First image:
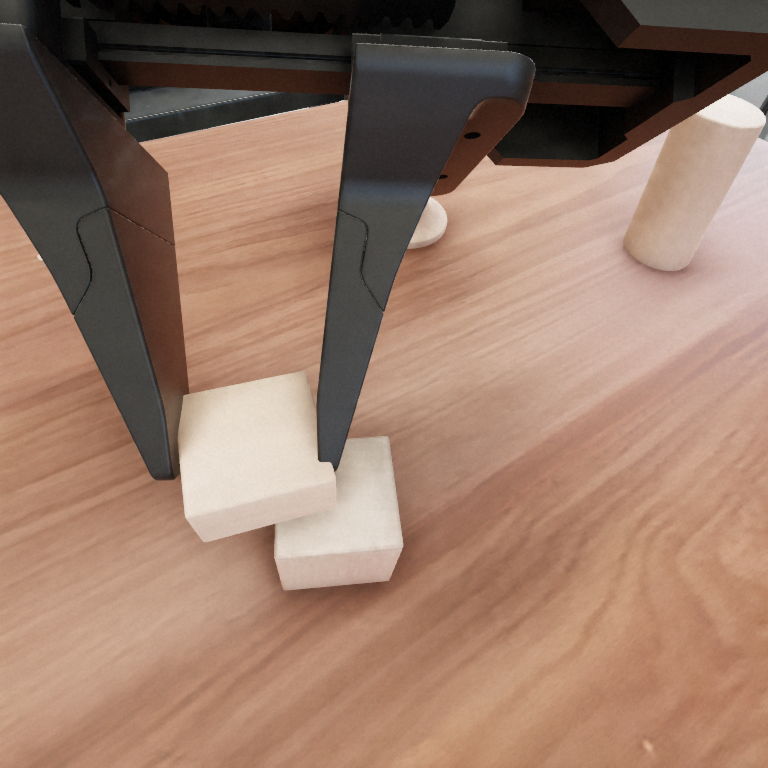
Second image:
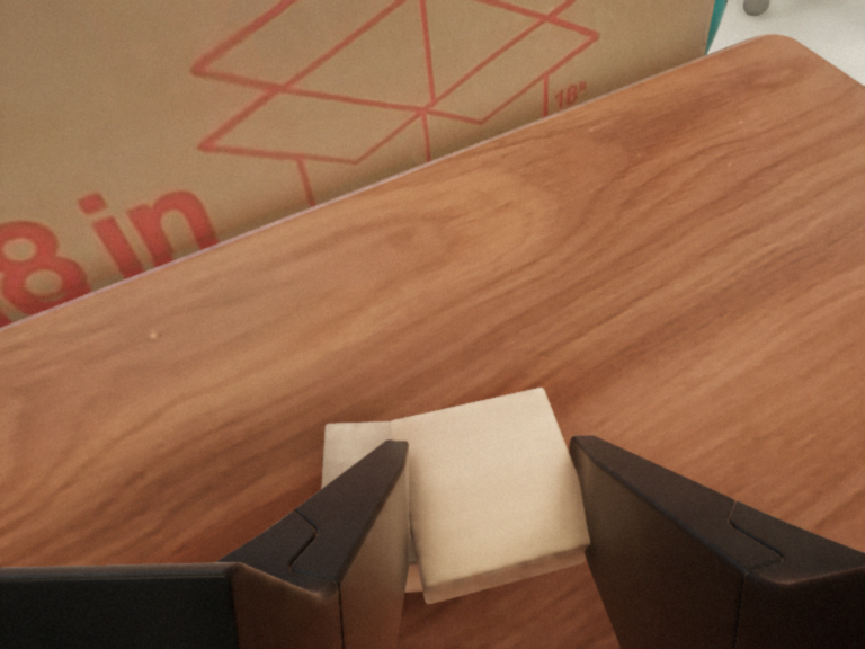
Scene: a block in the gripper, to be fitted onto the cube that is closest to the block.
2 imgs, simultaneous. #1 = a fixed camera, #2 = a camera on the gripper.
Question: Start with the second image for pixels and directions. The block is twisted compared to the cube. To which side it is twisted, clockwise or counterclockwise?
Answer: Counterclockwise
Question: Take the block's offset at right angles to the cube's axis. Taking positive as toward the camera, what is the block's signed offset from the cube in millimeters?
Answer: +5 mm
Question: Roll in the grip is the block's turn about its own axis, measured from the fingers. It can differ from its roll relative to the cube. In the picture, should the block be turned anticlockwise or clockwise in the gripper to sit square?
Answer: clockwise
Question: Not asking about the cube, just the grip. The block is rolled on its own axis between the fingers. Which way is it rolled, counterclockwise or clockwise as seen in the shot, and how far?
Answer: Counterclockwise, 12.6°
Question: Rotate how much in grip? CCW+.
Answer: -12.6°
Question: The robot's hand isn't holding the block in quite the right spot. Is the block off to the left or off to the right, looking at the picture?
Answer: It's off to the right.
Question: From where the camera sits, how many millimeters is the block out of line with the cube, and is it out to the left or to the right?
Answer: 17 mm, to the right
